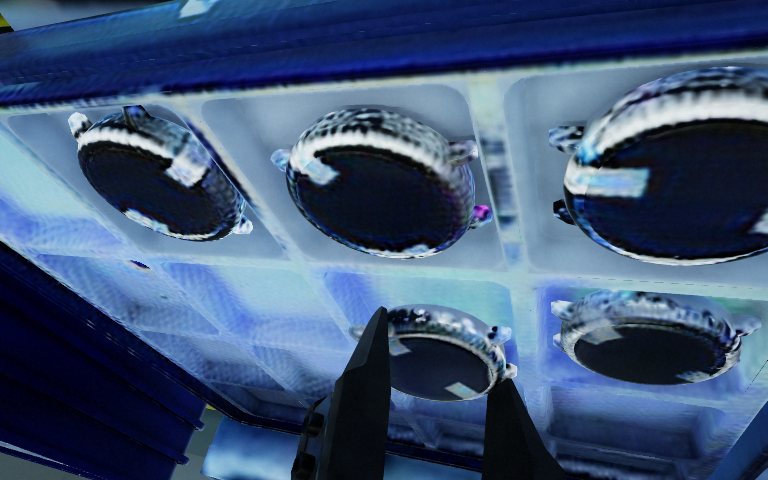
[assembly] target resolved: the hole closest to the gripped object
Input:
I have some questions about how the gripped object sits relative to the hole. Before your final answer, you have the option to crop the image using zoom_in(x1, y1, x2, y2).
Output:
zoom_in(310, 60, 730, 480)
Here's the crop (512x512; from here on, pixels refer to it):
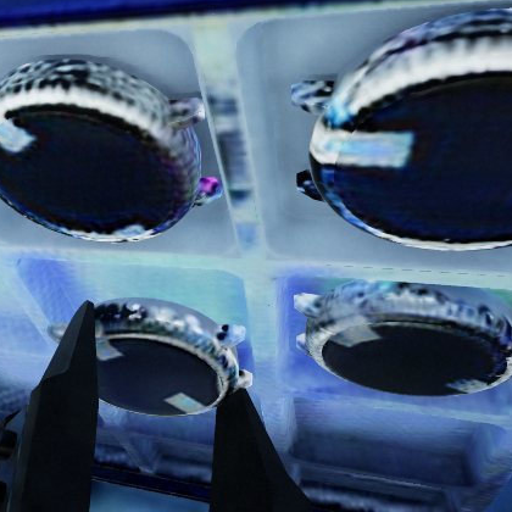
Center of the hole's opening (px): x=141, y=325
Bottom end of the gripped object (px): x=151, y=339
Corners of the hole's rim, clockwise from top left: x=4, y=255, x=243, y=273, x=258, y=385, x=73, y=360
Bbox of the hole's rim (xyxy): [4, 255, 258, 385]
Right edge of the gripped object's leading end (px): x=230, y=354
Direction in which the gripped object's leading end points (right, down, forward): [0.18, -0.72, 0.67]
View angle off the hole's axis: 65.0°
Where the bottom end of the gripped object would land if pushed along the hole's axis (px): x=154, y=327
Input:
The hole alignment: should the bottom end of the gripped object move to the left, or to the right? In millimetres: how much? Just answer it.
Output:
3.5 mm left
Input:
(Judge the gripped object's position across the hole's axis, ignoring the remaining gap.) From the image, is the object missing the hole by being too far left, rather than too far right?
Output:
No
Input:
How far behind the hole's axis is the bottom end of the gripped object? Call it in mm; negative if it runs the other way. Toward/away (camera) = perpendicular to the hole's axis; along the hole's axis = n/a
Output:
-0.9
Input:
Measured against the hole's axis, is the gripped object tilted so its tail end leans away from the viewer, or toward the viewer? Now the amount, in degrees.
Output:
8.3° toward
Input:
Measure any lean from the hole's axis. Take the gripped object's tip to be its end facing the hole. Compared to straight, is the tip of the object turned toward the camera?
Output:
No
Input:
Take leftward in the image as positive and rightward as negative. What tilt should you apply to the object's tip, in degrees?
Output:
-3.4°
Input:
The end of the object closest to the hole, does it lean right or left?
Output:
It leans left.
